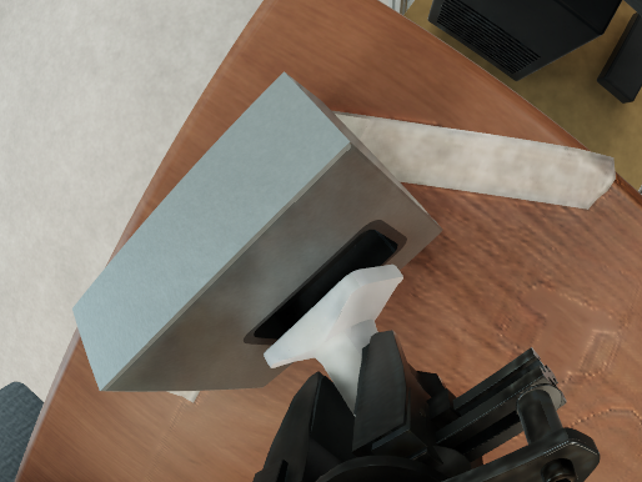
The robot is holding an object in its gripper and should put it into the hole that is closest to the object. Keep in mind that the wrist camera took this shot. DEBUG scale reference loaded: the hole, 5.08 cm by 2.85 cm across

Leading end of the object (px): (327, 311)
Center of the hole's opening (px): (327, 290)
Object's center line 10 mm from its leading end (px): (343, 338)
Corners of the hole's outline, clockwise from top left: (247, 336), (369, 225), (401, 246), (295, 340)
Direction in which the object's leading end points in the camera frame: [-0.51, -0.74, 0.44]
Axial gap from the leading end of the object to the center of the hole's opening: 5.6 mm
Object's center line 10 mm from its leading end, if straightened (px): (344, 336)
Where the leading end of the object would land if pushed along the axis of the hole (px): (317, 298)
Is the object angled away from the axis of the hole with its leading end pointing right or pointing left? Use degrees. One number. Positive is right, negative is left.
3
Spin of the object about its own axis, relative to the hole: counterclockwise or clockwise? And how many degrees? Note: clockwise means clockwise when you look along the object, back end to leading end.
17° counterclockwise
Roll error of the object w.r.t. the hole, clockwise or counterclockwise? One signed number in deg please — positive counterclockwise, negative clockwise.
17
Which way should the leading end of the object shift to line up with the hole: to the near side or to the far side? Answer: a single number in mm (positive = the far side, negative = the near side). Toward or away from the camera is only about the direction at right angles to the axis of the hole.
-0.4
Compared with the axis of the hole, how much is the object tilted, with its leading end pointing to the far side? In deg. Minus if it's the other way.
-6
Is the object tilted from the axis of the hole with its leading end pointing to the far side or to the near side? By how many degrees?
6° to the near side
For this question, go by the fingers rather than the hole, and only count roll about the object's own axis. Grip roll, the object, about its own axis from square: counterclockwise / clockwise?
Counterclockwise
